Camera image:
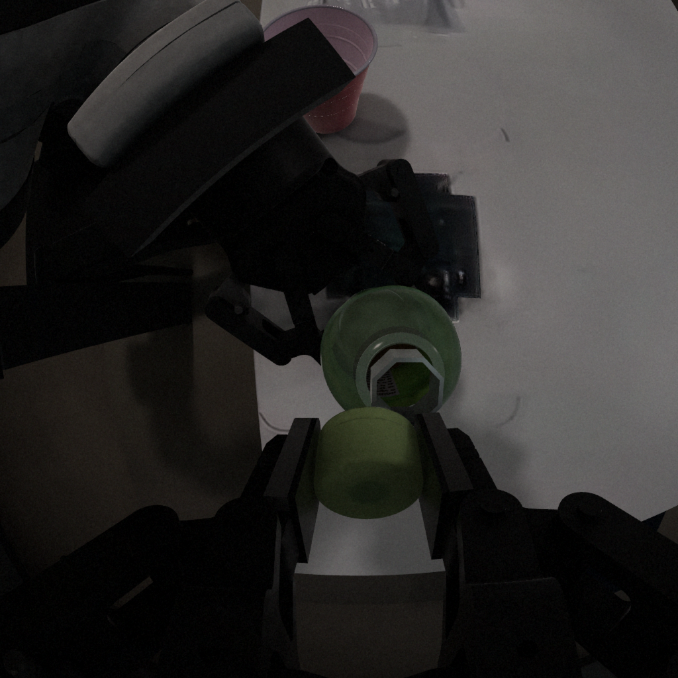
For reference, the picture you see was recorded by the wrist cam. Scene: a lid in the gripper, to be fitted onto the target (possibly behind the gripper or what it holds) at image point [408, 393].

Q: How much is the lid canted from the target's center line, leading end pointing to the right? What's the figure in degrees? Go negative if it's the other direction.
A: 4
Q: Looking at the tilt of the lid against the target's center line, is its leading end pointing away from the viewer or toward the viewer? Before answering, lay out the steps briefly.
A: If it were straight, the lid would be seen about 26° from end-on
It's seen about 46° from end-on
Its rear end leans 46 - 26 = 20° away from the viewer, so its leading end points toward the viewer
Final answer: toward
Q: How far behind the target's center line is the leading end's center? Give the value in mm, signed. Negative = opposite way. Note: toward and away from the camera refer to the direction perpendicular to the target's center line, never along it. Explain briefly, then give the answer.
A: Leading end at (367, 444), target at (408, 393)
Gap along the axis ≈ 8.1 mm
Pushed straight on, it lands at (367, 432)
Its miss has a component of 30.1 px away from the viewer
Scale that way ≈ 2.97 px/mm
Offset = 30.1 / 2.97 = 10.1 mm
Final answer: 10.1
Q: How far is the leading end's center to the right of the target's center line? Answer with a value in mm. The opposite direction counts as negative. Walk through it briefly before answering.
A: Leading end at (367, 444), target at (408, 393)
Gap along the axis ≈ 8.1 mm
Pushed straight on, it lands at (367, 432)
Its miss has a component of 48.4 px to the left
Scale that way ≈ 3.22 px/mm
Offset = 48.4 / 3.22 = 15.0 mm
Final answer: -15.0
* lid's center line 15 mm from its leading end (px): (368, 484)
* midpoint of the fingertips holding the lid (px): (367, 455)
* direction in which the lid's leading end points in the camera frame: [0.05, -0.47, 0.88]
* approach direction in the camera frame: [0.06, -0.15, 0.99]
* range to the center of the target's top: 10.4 cm
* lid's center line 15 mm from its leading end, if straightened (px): (368, 470)
